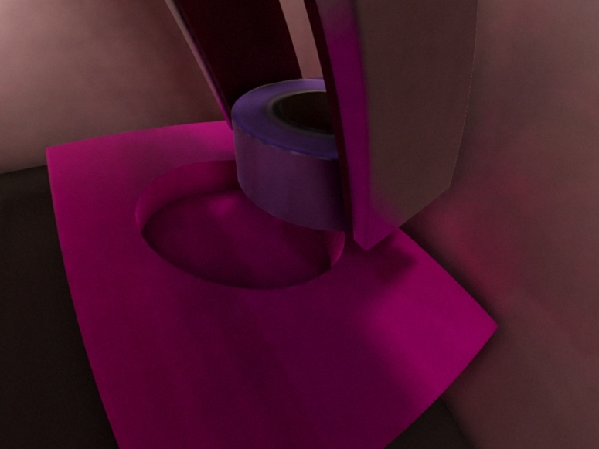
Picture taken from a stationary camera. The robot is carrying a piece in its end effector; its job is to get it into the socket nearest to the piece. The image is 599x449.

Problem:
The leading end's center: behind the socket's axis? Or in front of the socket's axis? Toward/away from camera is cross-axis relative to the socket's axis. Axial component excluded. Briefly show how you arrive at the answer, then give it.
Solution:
Leading end at (324, 167), socket at (244, 205)
Gap along the axis ≈ 7.6 mm
Pushed straight in, it lands at (317, 192)
Its miss has a component of 30.6 px away from the viewer
Scale that way ≈ 2.04 px/mm
Offset = 30.6 / 2.04 = 15.0 mm
Answer: Behind
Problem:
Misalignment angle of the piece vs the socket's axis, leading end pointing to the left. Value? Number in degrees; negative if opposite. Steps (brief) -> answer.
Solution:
Leading end at (324, 167)
10 mm back along its center line: (327, 132)
If it were straight, that would be at (335, 132)
The difference has a component of 7.2 px to the left
At about 4.16 px/mm, that's 7.2 / 4.16 = 1.7 mm
Its top leans asin(1.7 / 10) = 10° that way, so its leading end points to the right
Answer: -10
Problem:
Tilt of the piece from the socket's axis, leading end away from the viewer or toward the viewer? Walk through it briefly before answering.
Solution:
Leading end at (324, 167)
10 mm back along its center line: (327, 132)
If it were straight, that would be at (335, 132)
The difference has a component of 1.9 px toward the viewer
At about 1.3 px/mm, that's 1.9 / 1.3 = 1.5 mm
Its top leans asin(1.5 / 10) = 9° that way, so its leading end points away from the viewer
Answer: Away
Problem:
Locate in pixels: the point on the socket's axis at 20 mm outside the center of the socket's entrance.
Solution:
(258, 124)
